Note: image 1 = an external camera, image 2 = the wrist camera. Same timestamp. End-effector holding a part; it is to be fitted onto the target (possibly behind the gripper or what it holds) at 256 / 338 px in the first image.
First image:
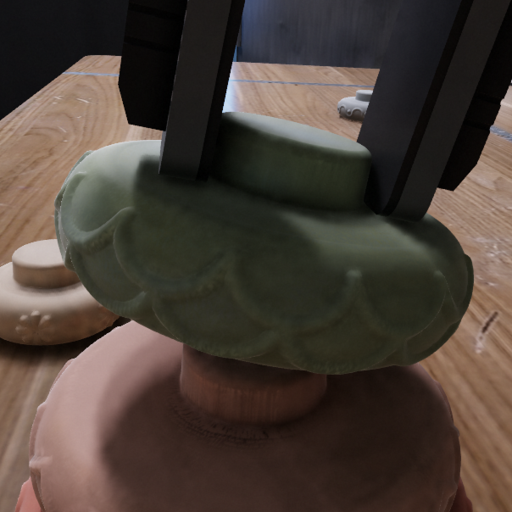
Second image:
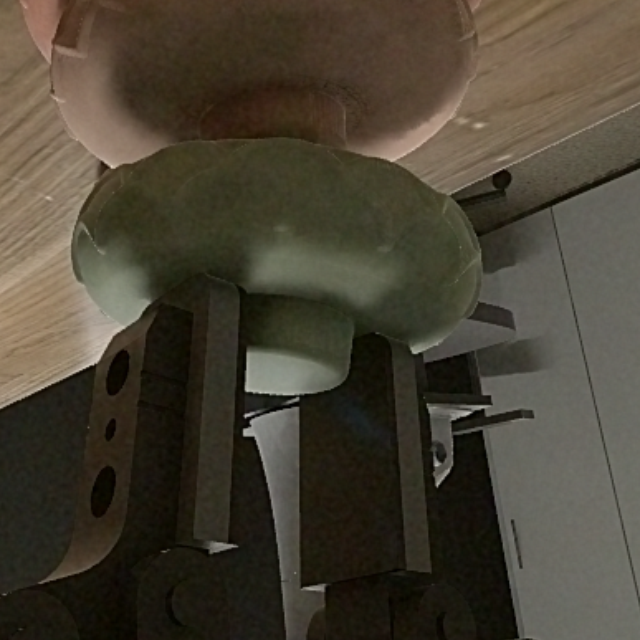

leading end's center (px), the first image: (259, 282)
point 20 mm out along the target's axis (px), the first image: (260, 233)
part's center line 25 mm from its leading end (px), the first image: (293, 139)
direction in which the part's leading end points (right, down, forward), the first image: [-0.24, 0.92, 0.30]
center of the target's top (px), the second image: (276, 168)
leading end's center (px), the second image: (281, 225)
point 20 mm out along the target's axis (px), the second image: (287, 275)
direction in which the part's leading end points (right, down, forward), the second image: [0.07, -0.90, 0.44]
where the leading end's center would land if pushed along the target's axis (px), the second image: (275, 167)
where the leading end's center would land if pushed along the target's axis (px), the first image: (256, 338)

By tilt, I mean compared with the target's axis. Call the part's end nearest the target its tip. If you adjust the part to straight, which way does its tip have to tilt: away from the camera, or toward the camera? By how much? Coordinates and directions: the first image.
Away from the camera, 4 degrees

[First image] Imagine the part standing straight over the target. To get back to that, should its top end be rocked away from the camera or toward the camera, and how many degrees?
Toward the camera, 4 degrees.

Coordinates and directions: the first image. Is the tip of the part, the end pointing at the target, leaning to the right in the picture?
No

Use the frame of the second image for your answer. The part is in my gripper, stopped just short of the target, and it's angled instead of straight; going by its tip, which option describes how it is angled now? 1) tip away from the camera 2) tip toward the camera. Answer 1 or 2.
1
